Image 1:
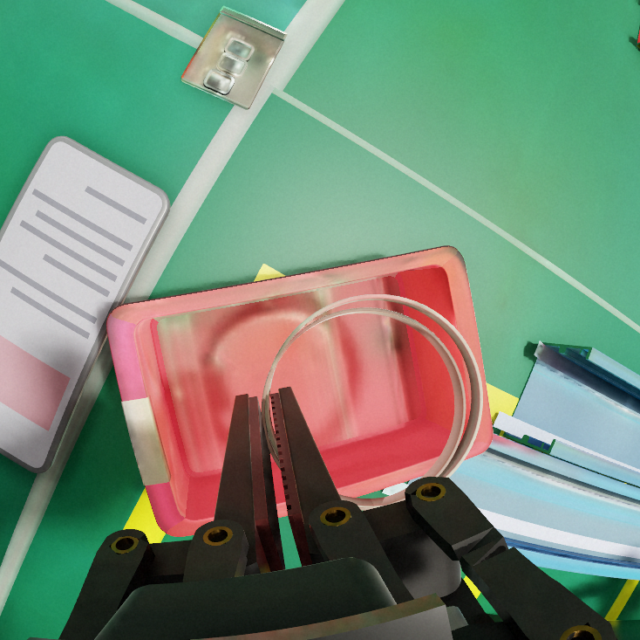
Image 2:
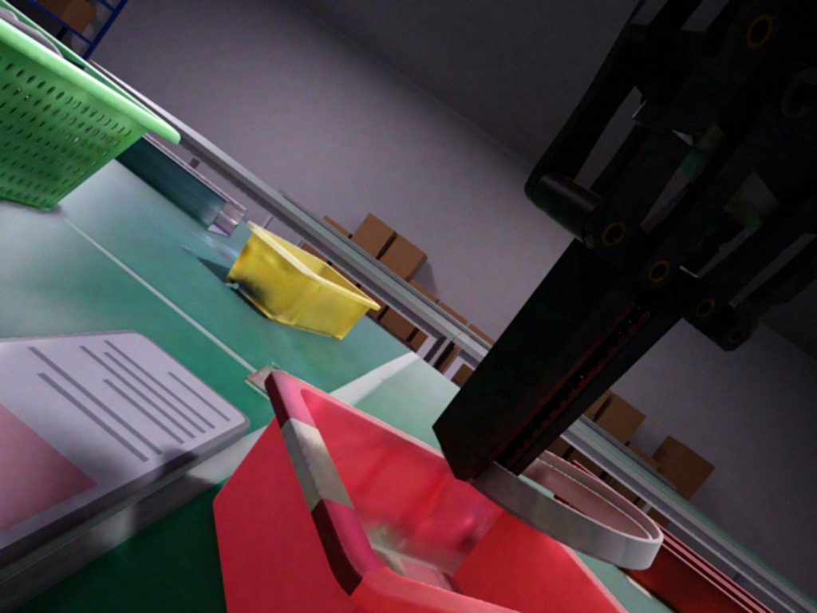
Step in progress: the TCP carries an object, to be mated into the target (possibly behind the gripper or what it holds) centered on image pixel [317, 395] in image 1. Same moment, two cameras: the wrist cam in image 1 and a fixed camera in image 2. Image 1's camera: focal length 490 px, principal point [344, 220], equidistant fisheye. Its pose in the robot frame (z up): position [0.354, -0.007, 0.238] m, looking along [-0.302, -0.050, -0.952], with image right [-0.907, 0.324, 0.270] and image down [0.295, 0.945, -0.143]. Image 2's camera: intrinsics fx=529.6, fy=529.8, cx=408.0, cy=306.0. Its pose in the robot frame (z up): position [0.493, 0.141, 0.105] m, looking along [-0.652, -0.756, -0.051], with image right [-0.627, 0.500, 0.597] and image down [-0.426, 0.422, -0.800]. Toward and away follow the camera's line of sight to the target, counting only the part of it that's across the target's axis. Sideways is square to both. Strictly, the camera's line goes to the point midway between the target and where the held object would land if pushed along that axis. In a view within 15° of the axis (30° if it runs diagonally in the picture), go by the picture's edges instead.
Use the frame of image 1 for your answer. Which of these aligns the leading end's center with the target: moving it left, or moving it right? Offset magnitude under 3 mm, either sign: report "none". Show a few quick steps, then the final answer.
Leading end at [365, 405], target at [317, 395]
Gap along the axis ≈ 15.7 mm
Pushed straight in, it lands at [353, 397]
Its miss has a component of 35.9 px right
Scale that way ≈ 2.45 px/mm
Offset = 35.9 / 2.45 = 14.7 mm
=> left
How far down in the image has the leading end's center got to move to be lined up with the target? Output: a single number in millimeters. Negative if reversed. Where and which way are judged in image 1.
-1.8
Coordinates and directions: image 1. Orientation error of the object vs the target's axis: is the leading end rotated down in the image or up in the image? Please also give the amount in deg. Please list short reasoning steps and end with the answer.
Leading end at [365, 405]
10 mm back along its center line: [370, 409]
If it were straight, that would be at [374, 411]
The difference has a component of 3.0 px up in the image
At about 2.71 px/mm, that's 3.0 / 2.71 = 1.1 mm
Its back end leans asin(1.1 / 10) = 6° that way, so its leading end points down in the image
=> 6 degrees down
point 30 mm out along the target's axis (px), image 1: [337, 412]
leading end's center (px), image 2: [533, 502]
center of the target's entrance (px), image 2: [475, 517]
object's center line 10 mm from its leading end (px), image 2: [546, 477]
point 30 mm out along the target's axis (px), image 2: [528, 449]
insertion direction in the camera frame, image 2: [-0.60, 0.80, 0.05]
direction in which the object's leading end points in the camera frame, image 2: [-0.44, 0.90, 0.00]
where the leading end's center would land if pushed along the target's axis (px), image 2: [506, 537]
